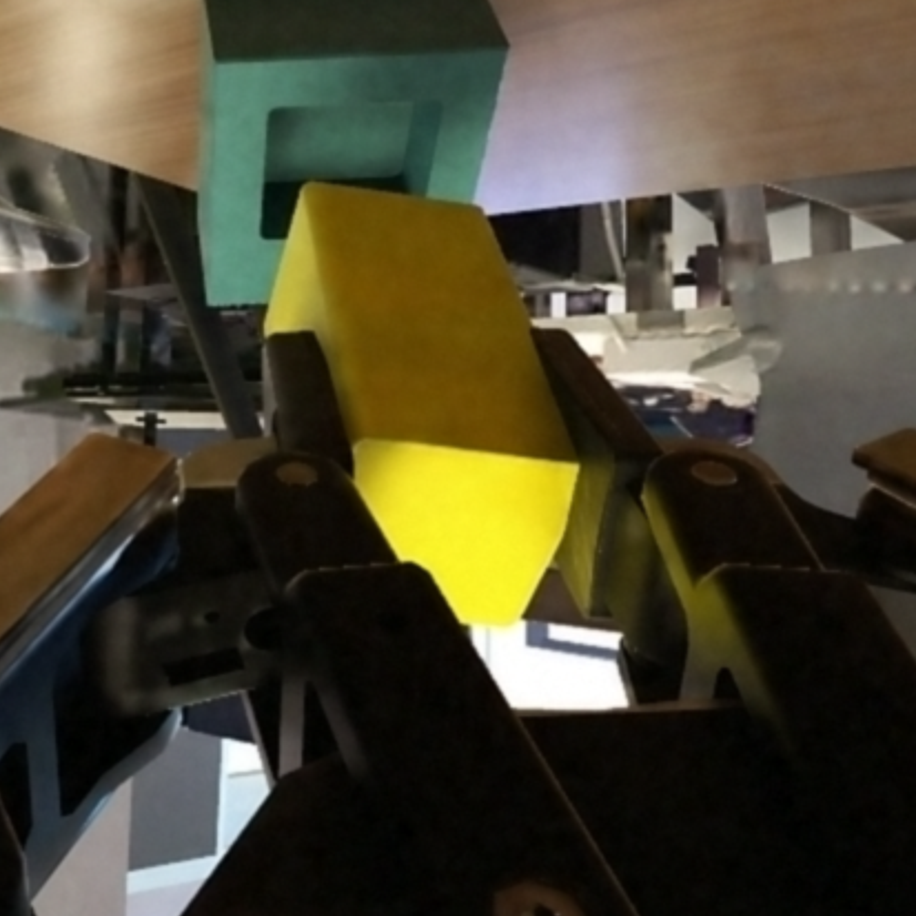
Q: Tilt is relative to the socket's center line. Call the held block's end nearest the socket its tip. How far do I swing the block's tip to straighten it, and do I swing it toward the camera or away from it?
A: 9.9°, toward the camera
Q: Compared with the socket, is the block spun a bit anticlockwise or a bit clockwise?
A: clockwise
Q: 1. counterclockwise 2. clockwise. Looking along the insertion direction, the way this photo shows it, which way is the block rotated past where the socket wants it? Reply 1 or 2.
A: 2
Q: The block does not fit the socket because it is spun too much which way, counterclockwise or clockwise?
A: clockwise
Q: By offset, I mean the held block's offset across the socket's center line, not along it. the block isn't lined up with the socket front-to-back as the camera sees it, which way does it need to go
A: back, away from the camera
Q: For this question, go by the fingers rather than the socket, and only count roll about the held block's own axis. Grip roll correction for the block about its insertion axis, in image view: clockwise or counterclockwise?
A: counterclockwise
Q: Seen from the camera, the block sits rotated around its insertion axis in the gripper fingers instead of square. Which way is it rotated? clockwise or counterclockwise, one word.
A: clockwise
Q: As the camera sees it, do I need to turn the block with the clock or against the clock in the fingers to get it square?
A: against
